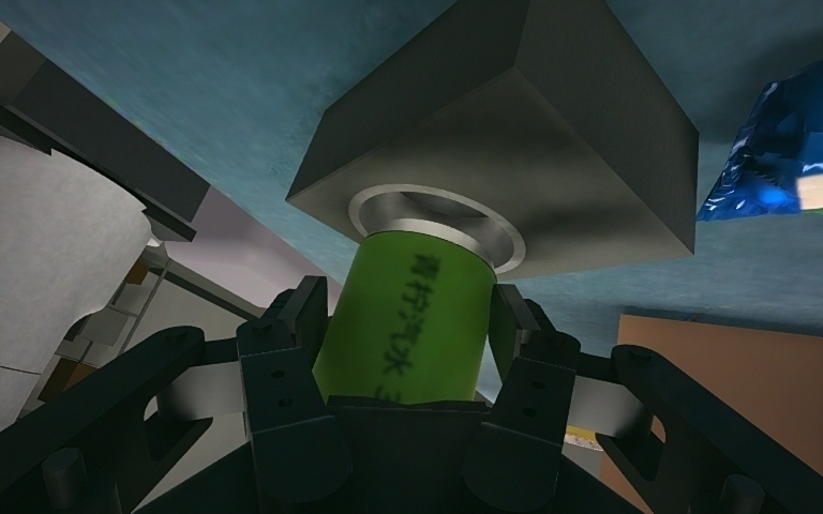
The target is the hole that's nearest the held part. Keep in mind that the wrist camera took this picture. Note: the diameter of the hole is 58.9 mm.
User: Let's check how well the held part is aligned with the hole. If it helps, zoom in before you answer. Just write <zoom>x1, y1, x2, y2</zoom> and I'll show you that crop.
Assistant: <zoom>260, 130, 610, 480</zoom>
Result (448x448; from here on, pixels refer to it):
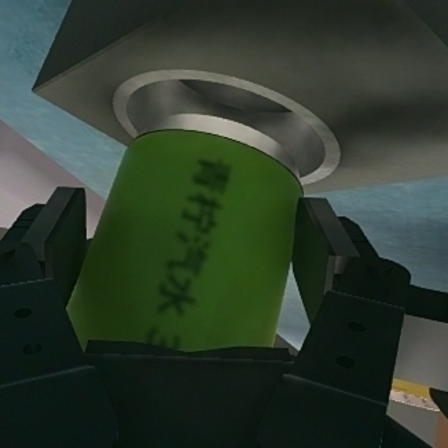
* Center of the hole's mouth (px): (223, 137)
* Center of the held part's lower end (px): (218, 158)
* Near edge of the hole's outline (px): (237, 87)
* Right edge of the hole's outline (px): (321, 165)
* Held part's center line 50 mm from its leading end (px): (172, 318)
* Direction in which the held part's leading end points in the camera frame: [0.27, -0.86, 0.43]
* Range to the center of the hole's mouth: 17.0 cm
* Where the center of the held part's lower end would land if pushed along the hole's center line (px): (220, 151)
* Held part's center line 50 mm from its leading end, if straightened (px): (172, 319)
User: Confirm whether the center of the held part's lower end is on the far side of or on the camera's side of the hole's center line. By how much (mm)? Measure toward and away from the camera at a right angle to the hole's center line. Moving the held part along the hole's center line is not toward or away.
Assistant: Far side, 10 mm
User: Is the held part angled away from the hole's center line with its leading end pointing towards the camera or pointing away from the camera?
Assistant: Away
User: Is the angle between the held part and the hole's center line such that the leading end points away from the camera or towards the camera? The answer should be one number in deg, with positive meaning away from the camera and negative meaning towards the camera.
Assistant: 3
